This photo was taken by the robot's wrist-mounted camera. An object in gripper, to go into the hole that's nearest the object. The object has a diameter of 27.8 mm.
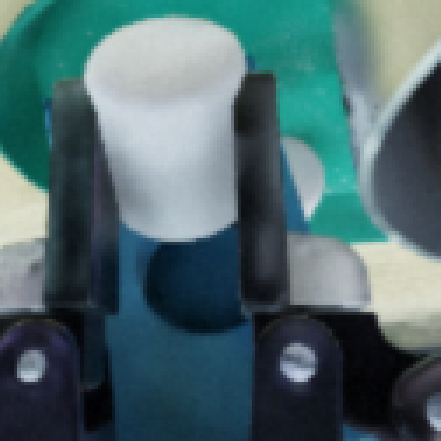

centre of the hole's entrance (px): [205, 260]
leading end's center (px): [182, 190]
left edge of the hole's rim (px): [135, 269]
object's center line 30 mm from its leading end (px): [165, 66]
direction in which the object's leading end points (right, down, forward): [0.10, 0.76, 0.64]
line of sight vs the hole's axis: 16°
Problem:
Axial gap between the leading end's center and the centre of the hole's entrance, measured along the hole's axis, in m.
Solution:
Hard to tell from this far: roughly 0.0140 to 0.0300 m. A closer look would help.
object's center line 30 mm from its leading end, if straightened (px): [172, 118]
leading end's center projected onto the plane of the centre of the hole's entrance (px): [188, 229]
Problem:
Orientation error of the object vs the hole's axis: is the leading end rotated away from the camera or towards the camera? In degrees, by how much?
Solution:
towards, 22°
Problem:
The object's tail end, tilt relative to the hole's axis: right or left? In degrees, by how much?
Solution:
0°
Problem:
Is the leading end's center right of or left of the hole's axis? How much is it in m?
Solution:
left, 0.0030 m
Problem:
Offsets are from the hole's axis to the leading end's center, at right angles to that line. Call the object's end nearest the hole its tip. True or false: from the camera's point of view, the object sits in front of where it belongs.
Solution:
False
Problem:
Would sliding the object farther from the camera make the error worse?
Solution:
Yes
